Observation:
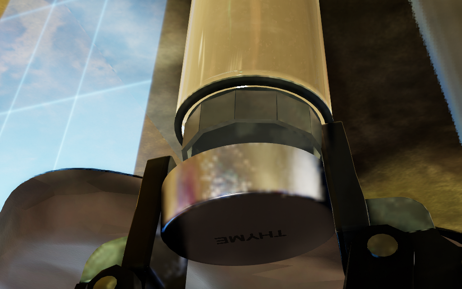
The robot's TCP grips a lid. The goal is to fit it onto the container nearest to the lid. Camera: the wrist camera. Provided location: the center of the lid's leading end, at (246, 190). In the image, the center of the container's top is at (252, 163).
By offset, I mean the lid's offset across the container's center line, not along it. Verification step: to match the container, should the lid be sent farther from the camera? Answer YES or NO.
NO
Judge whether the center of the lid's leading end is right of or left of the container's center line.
Left
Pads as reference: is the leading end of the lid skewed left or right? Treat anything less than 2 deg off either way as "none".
none
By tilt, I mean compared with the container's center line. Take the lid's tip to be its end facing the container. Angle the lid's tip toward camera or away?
away
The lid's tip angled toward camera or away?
toward
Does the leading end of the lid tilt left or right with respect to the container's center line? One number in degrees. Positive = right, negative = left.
-5.9
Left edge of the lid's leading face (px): (162, 196)
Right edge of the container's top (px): (325, 164)
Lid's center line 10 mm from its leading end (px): (249, 225)
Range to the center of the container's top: 12.2 cm
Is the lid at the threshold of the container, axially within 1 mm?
No
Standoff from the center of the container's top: 6.2 mm
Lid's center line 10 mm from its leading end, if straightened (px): (245, 225)
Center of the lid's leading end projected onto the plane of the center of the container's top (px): (246, 169)
